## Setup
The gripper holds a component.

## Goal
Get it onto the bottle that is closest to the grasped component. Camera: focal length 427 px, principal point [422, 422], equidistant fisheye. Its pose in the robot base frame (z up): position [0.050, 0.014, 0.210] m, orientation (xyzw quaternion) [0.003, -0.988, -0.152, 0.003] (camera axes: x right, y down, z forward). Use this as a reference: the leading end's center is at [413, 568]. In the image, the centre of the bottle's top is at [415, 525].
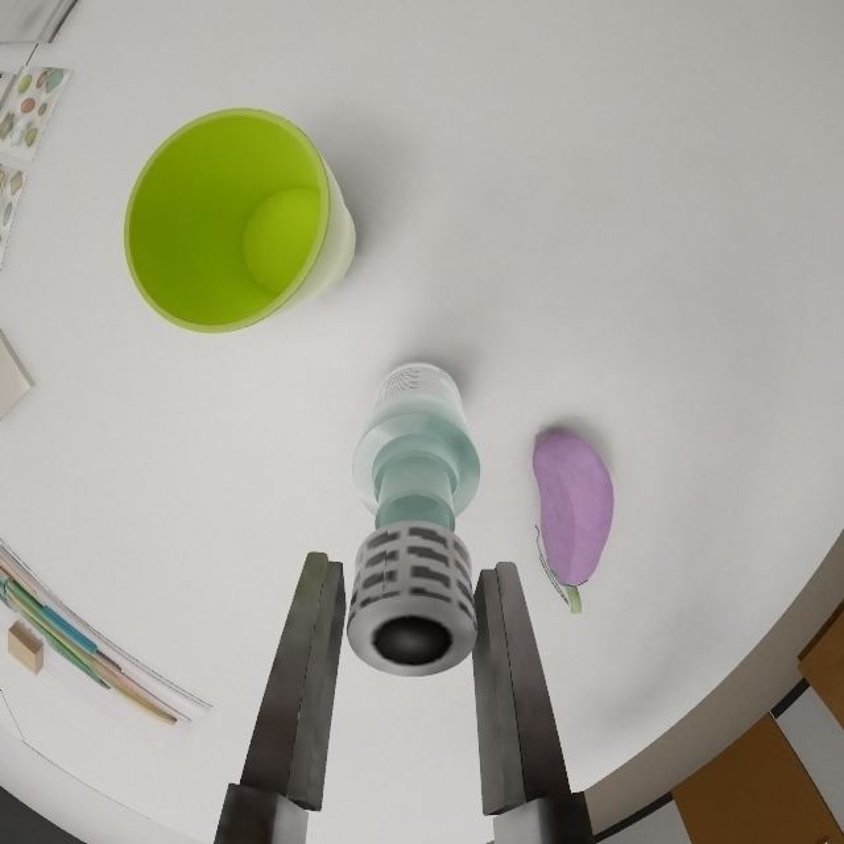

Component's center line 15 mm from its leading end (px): [412, 613]
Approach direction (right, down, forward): [-0.01, -0.30, 0.95]
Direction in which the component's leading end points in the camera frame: [0.00, -0.34, 0.94]
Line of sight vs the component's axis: 39 degrees
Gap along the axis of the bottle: 9.5 mm
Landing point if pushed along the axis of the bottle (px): [413, 545]
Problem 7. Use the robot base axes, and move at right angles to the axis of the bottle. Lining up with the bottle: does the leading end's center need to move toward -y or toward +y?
-y
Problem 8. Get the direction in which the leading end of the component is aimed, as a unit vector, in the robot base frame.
[0.00, -0.04, -1.00]
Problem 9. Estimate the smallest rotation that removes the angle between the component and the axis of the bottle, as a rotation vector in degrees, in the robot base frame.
[2, 0, 0]
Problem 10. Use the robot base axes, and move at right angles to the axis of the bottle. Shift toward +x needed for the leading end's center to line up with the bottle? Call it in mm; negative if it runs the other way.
-0.4
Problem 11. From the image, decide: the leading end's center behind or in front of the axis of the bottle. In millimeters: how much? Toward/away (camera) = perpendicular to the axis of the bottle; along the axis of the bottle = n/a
6.2 mm behind
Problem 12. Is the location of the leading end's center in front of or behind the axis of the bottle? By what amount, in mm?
6.2 mm behind
